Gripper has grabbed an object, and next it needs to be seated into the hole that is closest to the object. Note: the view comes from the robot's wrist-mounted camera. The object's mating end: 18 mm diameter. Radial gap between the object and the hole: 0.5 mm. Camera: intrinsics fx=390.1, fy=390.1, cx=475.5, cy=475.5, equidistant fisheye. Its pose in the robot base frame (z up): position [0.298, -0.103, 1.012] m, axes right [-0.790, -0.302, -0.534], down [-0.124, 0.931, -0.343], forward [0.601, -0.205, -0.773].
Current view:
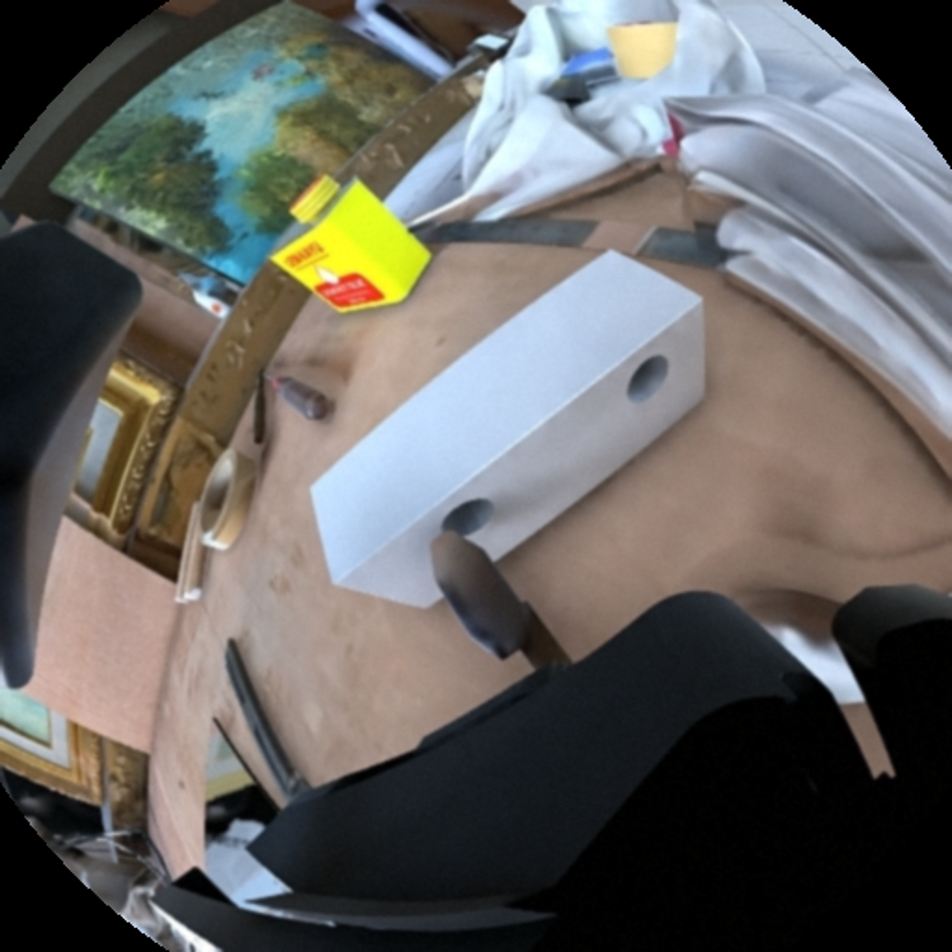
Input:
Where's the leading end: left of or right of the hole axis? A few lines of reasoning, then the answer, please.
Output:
Leading end at (441, 539), hole at (468, 519)
Gap along the axis ≈ 3.4 mm
Pushed straight in, it lands at (437, 531)
Its miss has a component of 32.9 px left
Scale that way ≈ 3.14 px/mm
Offset = 32.9 / 3.14 = 10.5 mm
So: left
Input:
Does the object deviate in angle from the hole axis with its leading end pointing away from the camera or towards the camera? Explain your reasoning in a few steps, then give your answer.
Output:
If it were straight, the object would be seen about 59° from end-on
It's seen about 70° from end-on
Its back end leans 70 - 59 = 11° away from the camera, so its leading end points towards the camera
So: towards
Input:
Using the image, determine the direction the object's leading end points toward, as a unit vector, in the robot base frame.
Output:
[0.78, -0.58, 0.22]
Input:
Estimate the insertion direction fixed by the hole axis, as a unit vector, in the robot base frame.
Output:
[0.78, -0.63, 0.00]
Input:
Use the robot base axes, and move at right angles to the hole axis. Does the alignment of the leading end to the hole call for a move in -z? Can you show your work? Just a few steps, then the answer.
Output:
Move right ≈ 10.5 mm, along [-0.58, -0.71, -0.40]
Move away from the camera ≈ 2.1 mm, along [0.25, 0.31, -0.92]
z: 10.5 × -0.4 + 2.1 × -0.92 = -6.1 mm
So: yes
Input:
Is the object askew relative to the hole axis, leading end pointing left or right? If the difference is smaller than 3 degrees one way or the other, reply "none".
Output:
left
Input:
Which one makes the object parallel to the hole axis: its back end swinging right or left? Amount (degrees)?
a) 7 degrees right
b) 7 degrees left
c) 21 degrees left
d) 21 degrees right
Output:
b
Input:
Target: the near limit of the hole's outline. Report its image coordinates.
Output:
(461, 503)
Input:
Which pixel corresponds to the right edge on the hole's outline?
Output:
(494, 505)
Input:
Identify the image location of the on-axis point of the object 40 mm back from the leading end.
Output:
(517, 646)
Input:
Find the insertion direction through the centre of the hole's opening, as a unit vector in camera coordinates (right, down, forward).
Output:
[-0.42, -0.68, 0.60]
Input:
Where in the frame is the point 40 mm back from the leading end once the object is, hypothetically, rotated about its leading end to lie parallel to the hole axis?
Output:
(499, 653)
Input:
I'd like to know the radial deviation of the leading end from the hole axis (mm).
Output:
10.7 mm
